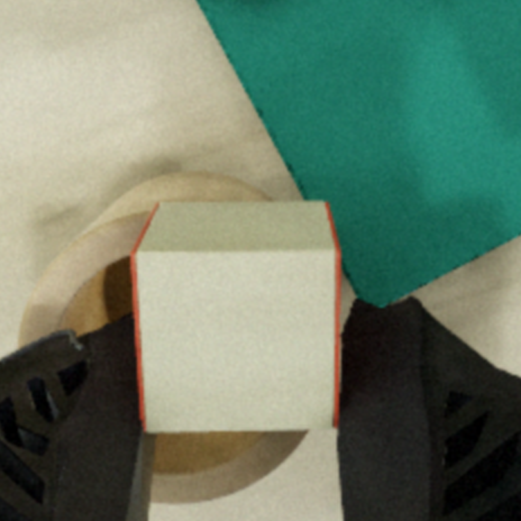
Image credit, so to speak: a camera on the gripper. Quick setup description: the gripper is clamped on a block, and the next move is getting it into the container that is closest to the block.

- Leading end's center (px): (244,278)
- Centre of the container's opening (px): (173,364)
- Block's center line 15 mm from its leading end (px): (241,309)
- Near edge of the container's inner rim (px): (198,251)
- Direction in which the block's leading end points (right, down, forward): [-0.04, -0.29, 0.96]
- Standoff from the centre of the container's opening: 3.1 mm
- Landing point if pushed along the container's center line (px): (244,274)
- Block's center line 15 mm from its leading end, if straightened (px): (241,302)
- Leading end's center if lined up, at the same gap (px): (171,370)
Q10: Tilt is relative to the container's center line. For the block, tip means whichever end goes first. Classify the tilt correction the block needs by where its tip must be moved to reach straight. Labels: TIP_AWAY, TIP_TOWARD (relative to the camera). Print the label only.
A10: TIP_AWAY
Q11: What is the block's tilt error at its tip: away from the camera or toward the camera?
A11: The tip is off by 5° toward the camera.
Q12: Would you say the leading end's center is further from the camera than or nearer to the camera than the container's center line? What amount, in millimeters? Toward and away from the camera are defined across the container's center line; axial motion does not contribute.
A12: Nearer, 19.9 mm
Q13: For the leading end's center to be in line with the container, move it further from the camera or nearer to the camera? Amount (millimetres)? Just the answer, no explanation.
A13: Further, 19.9 mm
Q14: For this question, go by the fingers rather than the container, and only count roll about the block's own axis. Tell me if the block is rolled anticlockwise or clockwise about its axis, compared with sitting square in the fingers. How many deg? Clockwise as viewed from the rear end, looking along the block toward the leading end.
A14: Clockwise, 1°
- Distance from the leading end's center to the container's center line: 21.9 mm
